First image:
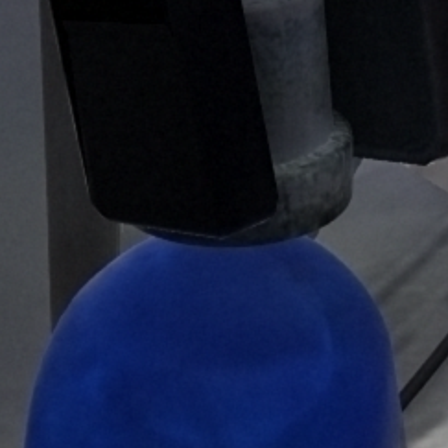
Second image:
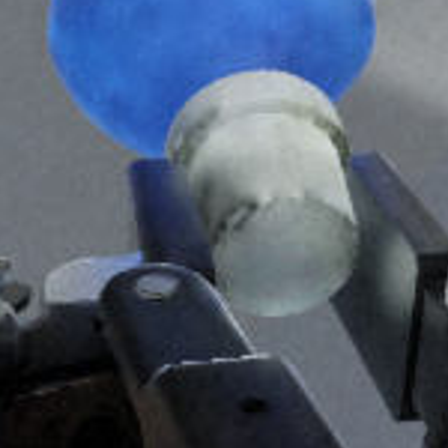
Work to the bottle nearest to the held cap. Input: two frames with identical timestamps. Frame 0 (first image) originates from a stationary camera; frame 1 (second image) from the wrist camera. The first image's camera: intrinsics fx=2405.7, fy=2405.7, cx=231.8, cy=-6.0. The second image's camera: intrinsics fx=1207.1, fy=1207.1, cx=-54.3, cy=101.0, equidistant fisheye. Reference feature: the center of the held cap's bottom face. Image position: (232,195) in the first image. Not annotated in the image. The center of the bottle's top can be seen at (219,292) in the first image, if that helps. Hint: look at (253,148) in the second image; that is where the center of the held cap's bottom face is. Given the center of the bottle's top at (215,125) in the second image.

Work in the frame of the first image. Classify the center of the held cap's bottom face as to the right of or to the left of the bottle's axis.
Right
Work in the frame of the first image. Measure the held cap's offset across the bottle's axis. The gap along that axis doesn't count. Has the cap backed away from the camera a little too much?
Yes
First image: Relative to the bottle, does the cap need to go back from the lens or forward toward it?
Forward toward the lens, 6.9 mm.
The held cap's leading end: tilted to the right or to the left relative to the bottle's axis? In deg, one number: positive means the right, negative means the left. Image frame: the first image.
3
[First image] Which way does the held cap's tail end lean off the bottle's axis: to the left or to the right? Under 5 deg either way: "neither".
neither
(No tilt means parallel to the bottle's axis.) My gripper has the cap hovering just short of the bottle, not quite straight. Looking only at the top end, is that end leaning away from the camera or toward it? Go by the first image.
Away from the camera.
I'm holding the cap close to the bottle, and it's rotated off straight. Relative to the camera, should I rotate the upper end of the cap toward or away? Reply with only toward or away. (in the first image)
toward
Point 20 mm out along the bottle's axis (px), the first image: (223,152)
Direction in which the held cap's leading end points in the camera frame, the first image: [0.02, 0.93, 0.36]
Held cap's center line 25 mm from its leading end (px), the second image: (285,260)
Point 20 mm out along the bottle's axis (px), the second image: (207,233)
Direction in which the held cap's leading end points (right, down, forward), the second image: [0.05, -0.52, 0.85]
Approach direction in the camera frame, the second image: [0.20, -0.72, 0.66]
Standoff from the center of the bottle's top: 7.6 mm
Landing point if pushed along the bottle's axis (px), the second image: (255,108)
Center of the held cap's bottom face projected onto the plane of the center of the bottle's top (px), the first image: (230,246)
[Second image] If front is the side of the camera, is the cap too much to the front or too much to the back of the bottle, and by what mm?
Too much to the front, 4.1 mm.
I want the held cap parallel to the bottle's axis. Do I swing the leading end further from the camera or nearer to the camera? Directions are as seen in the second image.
Nearer
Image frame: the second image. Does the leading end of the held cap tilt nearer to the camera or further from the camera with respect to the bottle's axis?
Further
